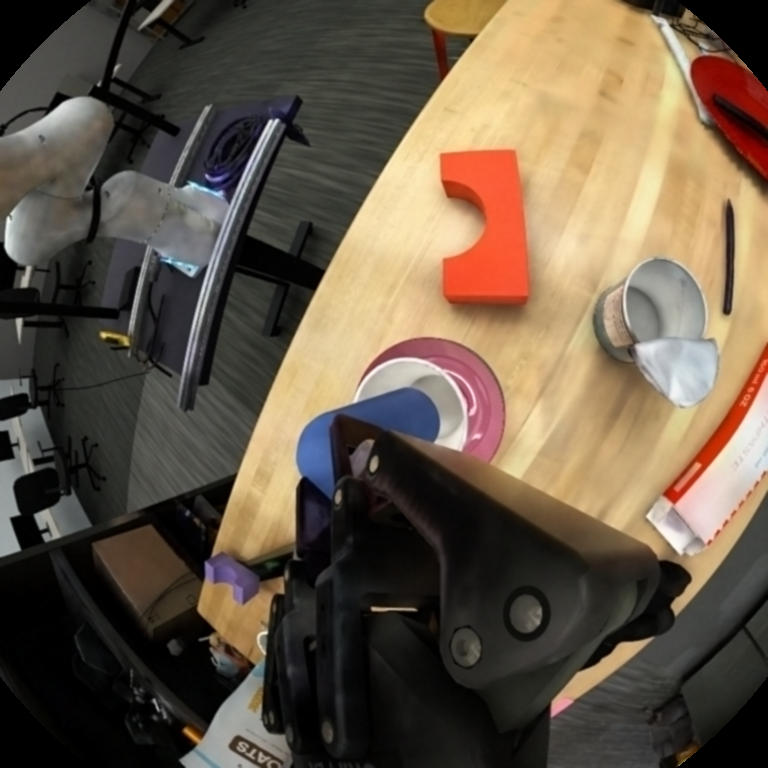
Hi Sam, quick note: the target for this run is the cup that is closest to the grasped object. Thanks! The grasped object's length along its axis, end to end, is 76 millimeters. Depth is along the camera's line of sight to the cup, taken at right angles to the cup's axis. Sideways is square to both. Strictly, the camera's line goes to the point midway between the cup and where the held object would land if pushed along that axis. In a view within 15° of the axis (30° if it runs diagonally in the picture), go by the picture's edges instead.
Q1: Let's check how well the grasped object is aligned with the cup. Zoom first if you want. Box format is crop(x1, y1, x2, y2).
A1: crop(330, 320, 550, 540)
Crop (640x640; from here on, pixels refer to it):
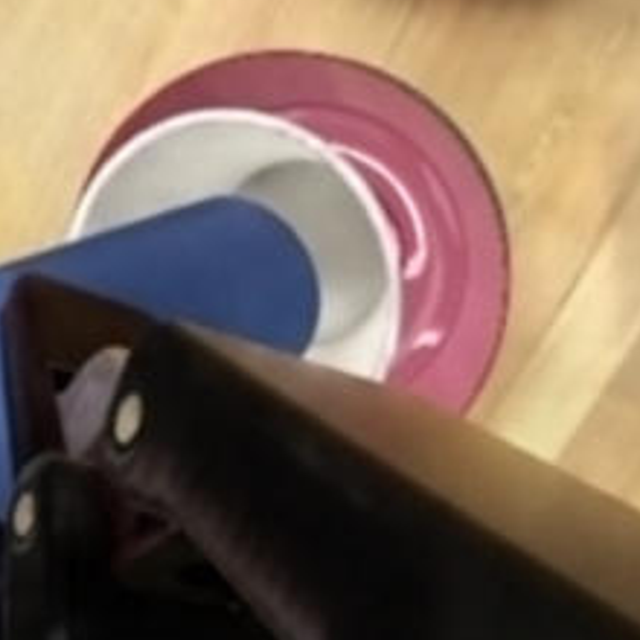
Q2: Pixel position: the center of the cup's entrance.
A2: x=222, y=298
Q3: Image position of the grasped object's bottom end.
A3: x=229, y=292
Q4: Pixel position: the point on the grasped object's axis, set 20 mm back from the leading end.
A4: x=186, y=315
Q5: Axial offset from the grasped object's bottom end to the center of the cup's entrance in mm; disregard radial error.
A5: 11.8 mm
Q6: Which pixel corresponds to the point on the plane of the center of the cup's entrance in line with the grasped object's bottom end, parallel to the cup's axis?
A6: x=243, y=284
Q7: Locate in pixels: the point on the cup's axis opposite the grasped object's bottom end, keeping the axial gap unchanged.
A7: x=207, y=307
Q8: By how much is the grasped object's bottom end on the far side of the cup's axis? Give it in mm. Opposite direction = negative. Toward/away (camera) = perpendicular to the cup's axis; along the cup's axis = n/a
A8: -5.7
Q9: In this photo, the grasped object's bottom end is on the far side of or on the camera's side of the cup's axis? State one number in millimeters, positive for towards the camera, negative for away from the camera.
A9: +5.7
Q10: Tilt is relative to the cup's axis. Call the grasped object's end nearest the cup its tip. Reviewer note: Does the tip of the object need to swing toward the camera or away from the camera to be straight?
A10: The tip needs to swing 8° away from the camera.
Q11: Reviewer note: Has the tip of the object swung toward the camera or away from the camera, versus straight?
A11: The tip has swung 8° toward the camera.
